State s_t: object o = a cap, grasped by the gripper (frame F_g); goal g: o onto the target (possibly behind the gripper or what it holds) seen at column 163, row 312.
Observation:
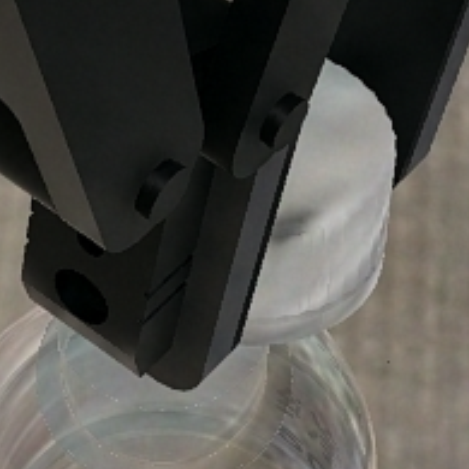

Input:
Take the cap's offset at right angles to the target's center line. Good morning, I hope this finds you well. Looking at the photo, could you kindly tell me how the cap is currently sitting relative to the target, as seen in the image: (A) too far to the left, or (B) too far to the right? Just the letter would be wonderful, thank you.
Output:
B
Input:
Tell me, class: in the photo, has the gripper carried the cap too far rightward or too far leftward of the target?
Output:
It has carried it too far rightward.
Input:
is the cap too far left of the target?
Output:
no
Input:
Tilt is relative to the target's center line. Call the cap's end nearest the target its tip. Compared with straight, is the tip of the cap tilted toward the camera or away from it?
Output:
The tip is tilted 15.3° toward the camera.
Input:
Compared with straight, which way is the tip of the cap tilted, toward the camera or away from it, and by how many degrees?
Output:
Toward the camera, 15.3°
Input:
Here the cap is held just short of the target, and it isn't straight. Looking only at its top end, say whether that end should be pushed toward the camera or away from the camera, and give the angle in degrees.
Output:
Toward the camera, 15.3°
